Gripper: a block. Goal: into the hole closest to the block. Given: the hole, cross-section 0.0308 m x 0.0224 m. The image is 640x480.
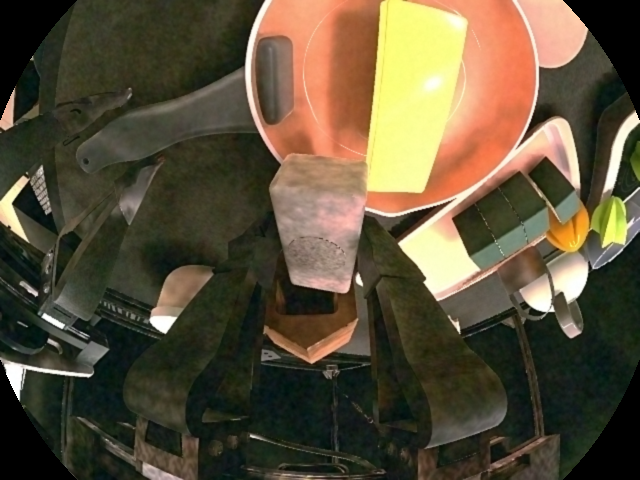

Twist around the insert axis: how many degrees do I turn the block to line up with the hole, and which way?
13.4°, counterclockwise
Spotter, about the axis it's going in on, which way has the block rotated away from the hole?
Clockwise
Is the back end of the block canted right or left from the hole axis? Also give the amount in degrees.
0.1° left
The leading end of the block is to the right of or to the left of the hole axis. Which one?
right
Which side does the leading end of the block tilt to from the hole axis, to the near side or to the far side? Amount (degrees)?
0.4° to the far side
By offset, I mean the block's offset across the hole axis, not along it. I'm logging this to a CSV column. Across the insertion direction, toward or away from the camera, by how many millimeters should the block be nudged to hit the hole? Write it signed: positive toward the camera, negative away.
11.0
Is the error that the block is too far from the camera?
Yes
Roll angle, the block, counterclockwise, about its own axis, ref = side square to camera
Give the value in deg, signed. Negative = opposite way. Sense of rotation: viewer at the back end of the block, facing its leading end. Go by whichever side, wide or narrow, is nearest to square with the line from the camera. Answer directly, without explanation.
-11.8
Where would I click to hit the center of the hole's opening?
[306, 294]
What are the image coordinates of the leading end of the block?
[322, 273]
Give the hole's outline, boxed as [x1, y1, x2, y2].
[275, 273, 338, 315]
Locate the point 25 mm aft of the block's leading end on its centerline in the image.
[322, 244]
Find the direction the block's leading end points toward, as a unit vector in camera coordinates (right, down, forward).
[0.01, 0.61, 0.79]
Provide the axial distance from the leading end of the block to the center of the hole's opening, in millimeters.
1.0
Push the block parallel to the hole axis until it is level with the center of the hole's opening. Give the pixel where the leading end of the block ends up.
[322, 273]
